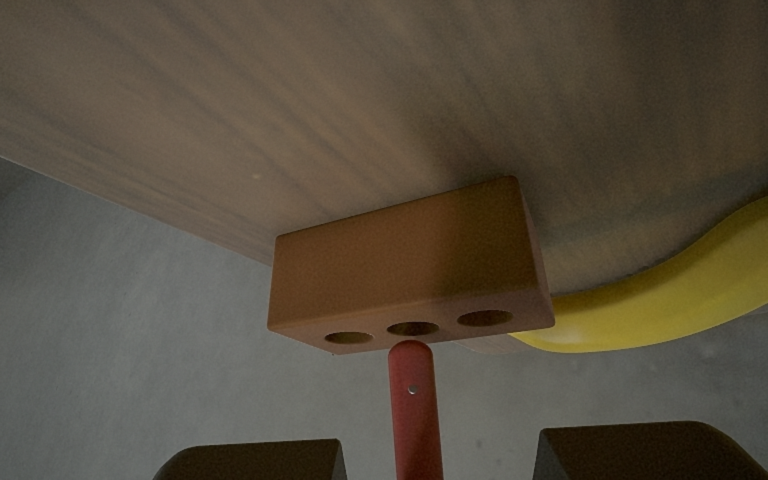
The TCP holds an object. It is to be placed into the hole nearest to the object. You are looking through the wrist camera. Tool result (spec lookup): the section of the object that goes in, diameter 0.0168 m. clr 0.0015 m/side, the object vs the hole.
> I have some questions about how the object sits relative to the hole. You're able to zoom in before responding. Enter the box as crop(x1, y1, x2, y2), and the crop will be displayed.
crop(270, 270, 480, 480)
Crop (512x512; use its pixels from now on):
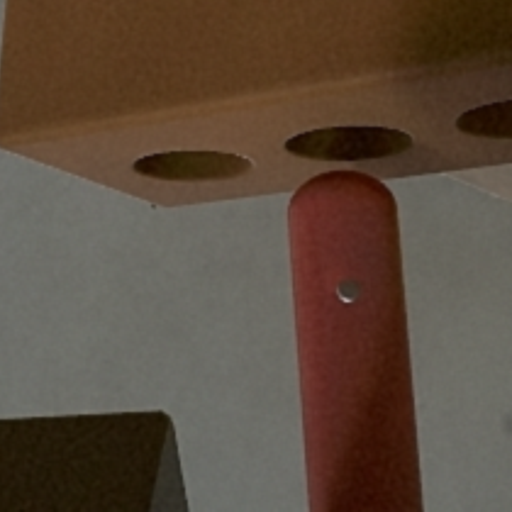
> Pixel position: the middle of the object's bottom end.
[339, 174]
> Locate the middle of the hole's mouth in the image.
[348, 143]
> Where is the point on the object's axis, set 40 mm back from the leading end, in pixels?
[362, 464]
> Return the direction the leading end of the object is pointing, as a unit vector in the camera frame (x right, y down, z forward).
[-0.05, -0.88, 0.47]
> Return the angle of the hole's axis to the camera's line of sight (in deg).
75 deg
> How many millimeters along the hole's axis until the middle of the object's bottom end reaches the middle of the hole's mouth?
5 mm
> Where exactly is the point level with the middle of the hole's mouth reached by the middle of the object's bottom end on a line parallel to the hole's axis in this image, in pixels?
[337, 141]
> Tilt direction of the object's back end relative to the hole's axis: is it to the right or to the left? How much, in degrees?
Right, 1 deg
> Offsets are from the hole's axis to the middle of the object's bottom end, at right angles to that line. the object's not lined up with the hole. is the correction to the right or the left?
to the right
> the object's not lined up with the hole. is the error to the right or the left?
to the left
